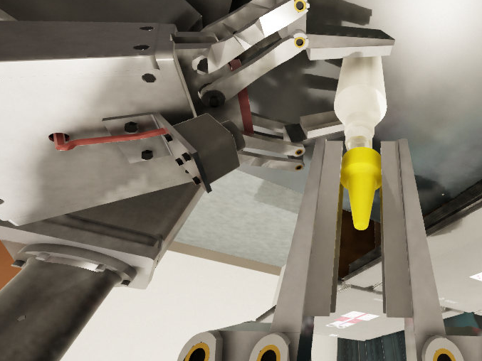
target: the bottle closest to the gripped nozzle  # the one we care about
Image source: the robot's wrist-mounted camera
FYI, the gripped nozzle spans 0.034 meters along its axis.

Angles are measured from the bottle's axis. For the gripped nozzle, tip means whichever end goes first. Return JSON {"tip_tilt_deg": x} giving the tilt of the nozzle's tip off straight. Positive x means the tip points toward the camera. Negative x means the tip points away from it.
{"tip_tilt_deg": -4}
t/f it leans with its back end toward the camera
true
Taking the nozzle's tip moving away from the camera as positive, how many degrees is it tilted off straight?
4°
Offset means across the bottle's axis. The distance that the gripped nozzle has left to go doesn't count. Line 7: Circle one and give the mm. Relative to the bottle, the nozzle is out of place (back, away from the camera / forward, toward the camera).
Forward, toward the camera, 5.1 mm
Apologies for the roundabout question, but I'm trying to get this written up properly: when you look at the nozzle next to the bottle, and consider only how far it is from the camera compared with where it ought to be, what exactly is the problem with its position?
It's too close to the camera
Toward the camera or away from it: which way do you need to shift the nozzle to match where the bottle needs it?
Away
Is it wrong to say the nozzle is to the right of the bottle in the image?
No
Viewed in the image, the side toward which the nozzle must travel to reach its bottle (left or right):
Left
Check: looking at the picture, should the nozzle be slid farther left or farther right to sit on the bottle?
Farther left
